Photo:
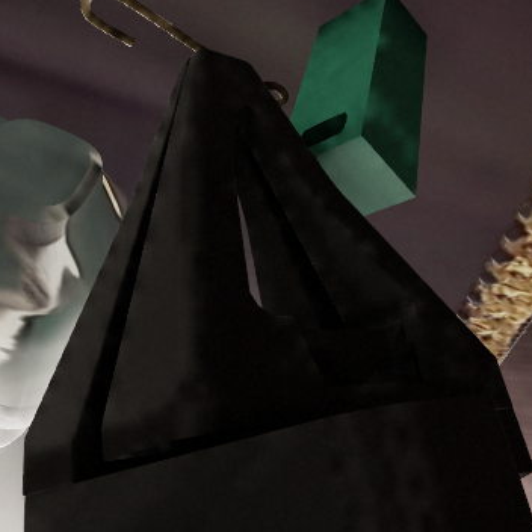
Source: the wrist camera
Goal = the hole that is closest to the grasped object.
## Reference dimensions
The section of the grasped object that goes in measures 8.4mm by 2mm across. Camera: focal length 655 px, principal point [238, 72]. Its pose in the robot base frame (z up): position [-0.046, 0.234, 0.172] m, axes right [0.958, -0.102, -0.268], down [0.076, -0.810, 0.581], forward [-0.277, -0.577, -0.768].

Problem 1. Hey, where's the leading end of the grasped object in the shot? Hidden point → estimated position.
[284, 104]
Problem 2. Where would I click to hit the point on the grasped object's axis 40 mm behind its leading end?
[135, 11]
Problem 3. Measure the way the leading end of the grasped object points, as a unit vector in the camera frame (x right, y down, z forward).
[0.80, 0.50, 0.35]
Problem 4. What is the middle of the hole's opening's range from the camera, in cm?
15.3 cm
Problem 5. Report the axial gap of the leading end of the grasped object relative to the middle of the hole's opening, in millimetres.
11 mm
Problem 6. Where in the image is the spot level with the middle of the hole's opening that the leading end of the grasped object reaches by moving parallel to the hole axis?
[313, 135]
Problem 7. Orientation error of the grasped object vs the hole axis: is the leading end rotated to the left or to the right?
right
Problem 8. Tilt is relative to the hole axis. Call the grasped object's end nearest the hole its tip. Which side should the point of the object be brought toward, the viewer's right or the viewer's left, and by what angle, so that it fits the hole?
The viewer's left, 14°
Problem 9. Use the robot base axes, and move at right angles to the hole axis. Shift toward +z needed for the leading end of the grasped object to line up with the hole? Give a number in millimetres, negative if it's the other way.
0
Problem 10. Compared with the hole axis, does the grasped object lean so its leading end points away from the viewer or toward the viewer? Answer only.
away
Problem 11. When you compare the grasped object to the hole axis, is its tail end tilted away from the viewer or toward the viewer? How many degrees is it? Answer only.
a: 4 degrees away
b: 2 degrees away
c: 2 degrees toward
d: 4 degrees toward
d
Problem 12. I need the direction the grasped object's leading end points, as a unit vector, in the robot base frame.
[0.70, -0.68, -0.19]
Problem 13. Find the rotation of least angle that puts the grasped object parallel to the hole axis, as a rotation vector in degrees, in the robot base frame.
[-9, -6, -10]
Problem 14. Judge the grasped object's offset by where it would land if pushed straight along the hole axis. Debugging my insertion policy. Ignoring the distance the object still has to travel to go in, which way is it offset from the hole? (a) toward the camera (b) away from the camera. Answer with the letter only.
b
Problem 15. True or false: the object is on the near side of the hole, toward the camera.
False
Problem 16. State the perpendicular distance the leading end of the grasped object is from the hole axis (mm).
3 mm
